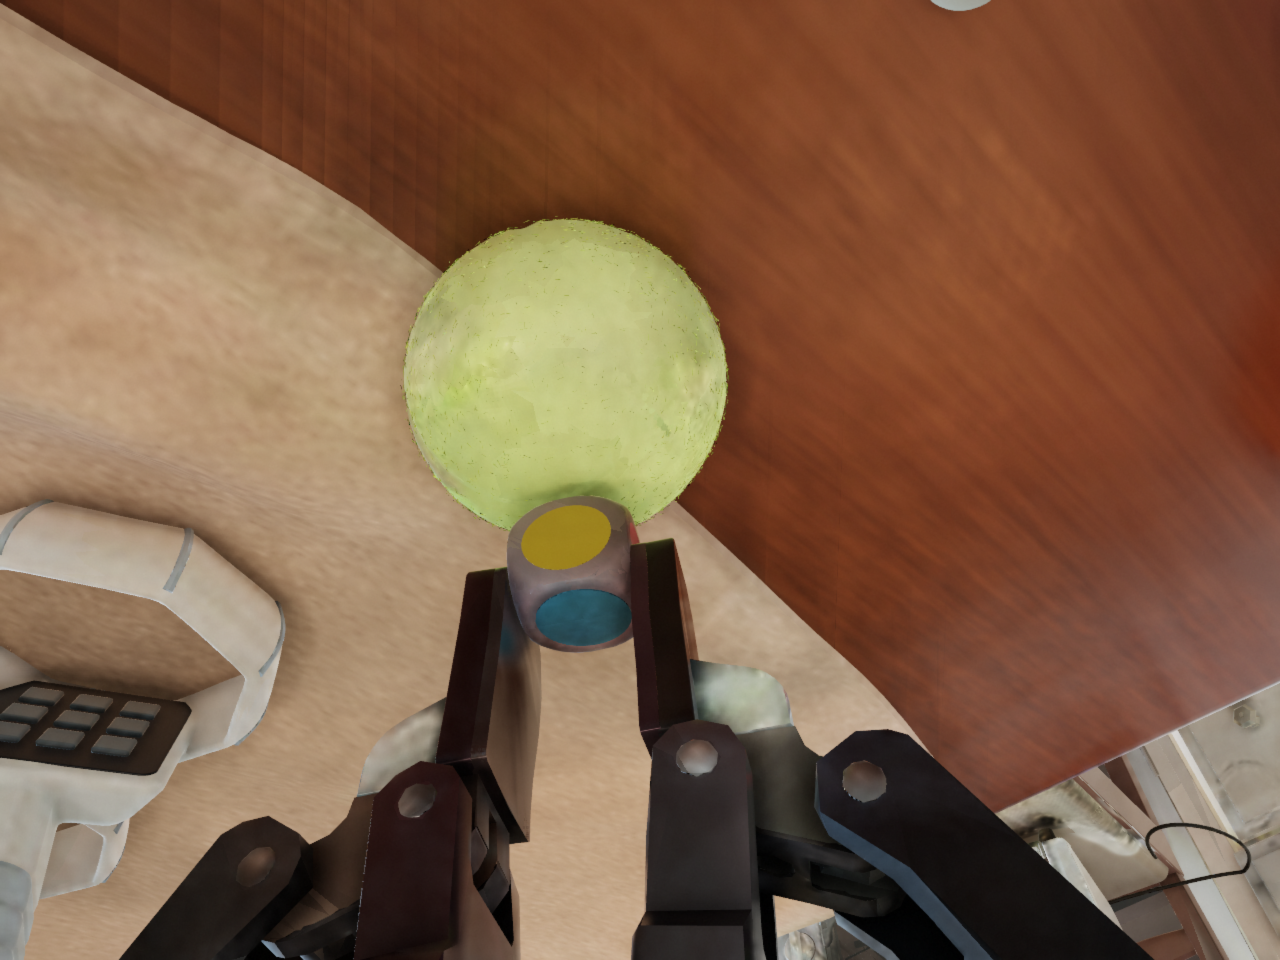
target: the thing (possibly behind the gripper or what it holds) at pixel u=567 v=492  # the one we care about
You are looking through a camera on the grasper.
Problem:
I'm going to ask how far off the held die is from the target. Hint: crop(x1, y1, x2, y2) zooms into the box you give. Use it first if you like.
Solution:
crop(440, 390, 700, 650)
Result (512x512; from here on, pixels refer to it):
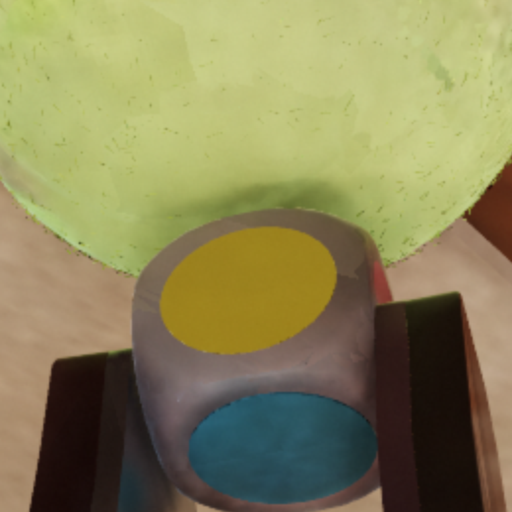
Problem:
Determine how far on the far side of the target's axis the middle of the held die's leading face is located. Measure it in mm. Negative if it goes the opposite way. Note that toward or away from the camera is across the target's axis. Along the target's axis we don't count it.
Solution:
2
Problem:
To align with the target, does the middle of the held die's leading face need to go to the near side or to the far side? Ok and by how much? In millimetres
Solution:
near side, 2 mm
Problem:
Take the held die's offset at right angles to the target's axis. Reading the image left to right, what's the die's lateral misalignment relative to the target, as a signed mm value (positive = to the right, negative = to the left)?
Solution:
+2 mm
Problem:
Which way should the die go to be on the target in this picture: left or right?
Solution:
left
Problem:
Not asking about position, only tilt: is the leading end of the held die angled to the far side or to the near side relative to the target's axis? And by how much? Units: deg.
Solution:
0°
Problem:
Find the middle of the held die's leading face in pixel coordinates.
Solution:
(274, 283)
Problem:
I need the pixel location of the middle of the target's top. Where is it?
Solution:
(250, 200)
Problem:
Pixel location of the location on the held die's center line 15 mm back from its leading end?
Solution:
(277, 413)
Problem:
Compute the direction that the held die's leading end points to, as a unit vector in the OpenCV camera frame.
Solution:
[-0.06, -0.67, 0.74]
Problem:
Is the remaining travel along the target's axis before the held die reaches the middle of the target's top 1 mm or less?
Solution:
no
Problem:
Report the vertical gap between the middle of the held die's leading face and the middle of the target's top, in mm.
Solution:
8 mm
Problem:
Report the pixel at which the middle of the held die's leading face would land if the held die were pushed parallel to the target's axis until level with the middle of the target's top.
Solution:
(273, 220)
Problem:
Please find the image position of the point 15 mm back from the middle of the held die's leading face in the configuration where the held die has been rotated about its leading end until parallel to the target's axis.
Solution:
(275, 412)
